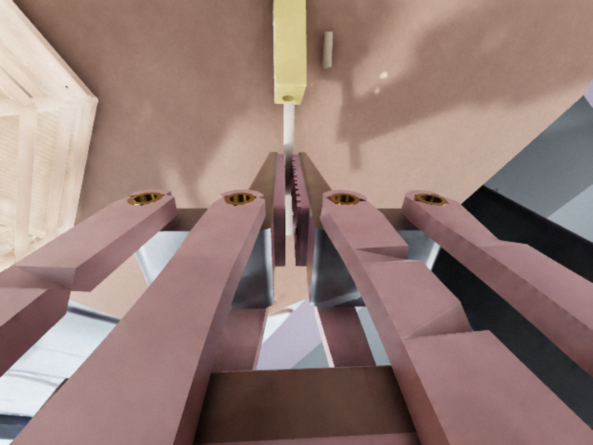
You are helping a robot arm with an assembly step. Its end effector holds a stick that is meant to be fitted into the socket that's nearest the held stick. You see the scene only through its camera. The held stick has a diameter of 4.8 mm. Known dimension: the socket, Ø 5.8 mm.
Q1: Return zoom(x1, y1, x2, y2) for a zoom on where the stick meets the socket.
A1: zoom(230, 60, 340, 170)
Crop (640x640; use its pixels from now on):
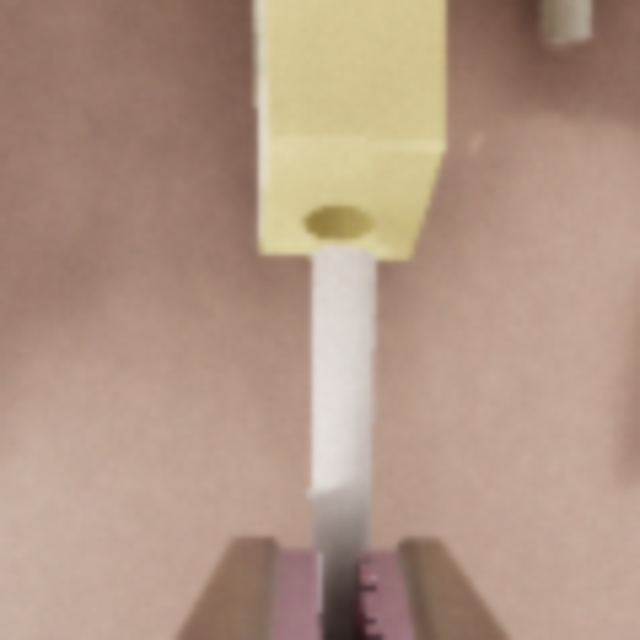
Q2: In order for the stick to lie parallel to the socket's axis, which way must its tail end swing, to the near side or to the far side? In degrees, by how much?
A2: Near side, 13 deg
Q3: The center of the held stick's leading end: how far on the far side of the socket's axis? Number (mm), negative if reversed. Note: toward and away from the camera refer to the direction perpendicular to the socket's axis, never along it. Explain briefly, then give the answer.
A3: Leading end at (343, 253), socket at (339, 223)
Gap along the axis ≈ 3.6 mm
Pushed straight in, it lands at (343, 205)
Its miss has a component of 17.9 px to the near side
Scale that way ≈ 6.33 px/mm
Offset = 17.9 / 6.33 = 2.8 mm
Answer: -2.8
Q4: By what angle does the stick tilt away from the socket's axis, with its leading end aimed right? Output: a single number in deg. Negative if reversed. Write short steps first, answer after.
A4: Leading end at (343, 253)
20 mm back along its center line: (340, 526)
If it were straight, that would be at (347, 518)
The difference has a component of 7.3 px left
At about 12.5 px/mm, that's 7.3 / 12.5 = 0.6 mm
Its tail end leans asin(0.6 / 20) = 2° that way, so its leading end points right
Answer: 2
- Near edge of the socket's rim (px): (338, 205)
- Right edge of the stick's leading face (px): (374, 254)
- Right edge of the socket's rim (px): (375, 223)
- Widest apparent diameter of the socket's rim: 73 px
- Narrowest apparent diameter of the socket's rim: 35 px
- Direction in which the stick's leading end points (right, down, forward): [0.02, -0.96, -0.29]
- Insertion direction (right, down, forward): [-0.01, -1.00, -0.06]
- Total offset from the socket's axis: 2.9 mm
